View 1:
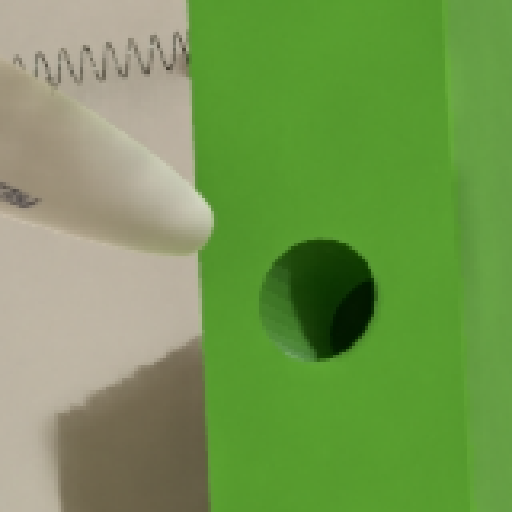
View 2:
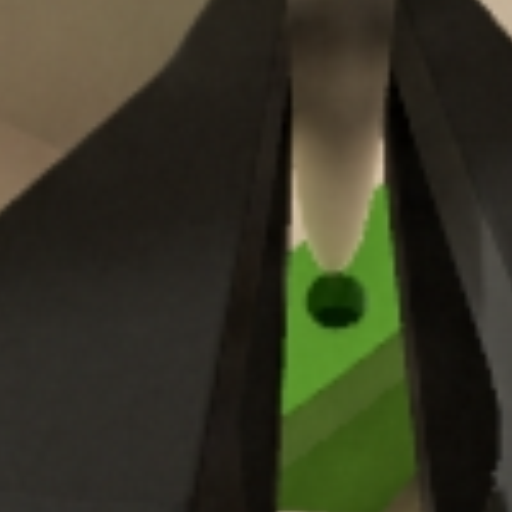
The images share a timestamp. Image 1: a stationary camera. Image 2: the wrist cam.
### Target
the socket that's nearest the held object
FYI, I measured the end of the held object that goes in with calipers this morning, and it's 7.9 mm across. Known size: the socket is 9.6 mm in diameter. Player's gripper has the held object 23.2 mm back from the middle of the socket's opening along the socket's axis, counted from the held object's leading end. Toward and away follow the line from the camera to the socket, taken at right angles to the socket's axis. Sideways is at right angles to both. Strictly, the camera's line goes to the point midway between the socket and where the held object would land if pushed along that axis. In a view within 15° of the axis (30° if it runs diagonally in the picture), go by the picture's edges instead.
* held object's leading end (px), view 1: (186, 226)
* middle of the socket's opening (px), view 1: (317, 299)
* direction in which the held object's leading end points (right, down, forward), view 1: [0.51, 0.10, 0.86]
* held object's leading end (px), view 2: (332, 258)
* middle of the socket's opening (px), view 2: (336, 301)
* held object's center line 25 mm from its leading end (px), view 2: (334, 190)
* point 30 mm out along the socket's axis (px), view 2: (335, 227)
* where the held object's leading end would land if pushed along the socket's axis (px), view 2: (333, 311)
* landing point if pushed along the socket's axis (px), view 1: (302, 283)
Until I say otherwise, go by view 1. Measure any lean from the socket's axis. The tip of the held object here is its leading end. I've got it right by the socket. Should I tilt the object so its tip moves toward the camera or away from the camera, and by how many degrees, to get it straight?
Tip away from the camera, 2.8°
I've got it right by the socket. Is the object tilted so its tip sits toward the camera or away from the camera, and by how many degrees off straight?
Tip toward the camera, 2.8°
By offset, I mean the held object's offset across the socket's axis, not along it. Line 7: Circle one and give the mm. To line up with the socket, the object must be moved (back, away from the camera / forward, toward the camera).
Forward, toward the camera, 2 mm
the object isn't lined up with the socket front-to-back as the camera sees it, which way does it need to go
forward, toward the camera
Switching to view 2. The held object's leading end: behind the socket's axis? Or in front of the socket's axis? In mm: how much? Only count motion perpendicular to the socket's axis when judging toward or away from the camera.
2 mm in front
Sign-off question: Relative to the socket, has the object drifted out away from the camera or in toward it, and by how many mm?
In toward the camera, 2 mm
